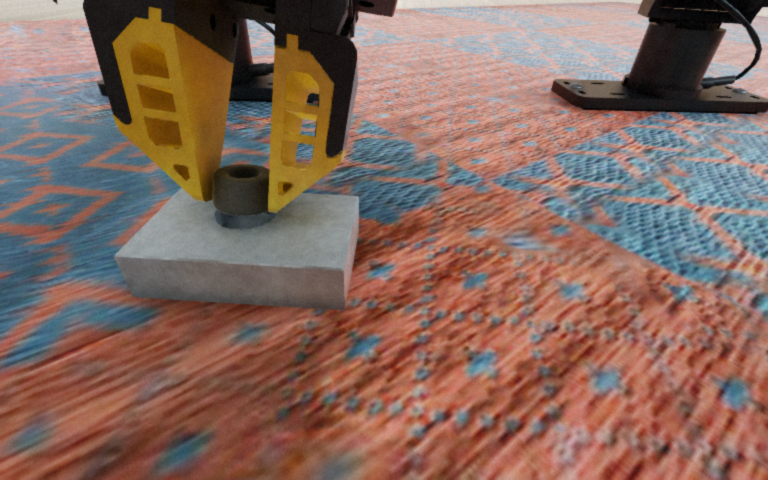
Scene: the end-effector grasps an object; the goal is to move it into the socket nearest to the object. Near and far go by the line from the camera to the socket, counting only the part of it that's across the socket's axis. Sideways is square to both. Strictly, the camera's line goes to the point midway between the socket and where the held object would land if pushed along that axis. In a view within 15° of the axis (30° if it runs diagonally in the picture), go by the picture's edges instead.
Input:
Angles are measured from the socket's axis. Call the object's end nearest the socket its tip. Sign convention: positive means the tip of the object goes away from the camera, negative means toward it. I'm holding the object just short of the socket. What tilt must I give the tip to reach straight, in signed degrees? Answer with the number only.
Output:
6

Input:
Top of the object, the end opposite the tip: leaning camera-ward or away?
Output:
Away

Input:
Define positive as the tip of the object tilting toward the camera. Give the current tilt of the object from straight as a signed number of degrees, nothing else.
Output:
6

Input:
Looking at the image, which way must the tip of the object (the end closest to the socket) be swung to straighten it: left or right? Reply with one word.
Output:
right

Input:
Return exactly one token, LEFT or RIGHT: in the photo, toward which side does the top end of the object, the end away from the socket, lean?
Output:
RIGHT

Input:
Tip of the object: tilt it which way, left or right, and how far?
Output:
6° to the right
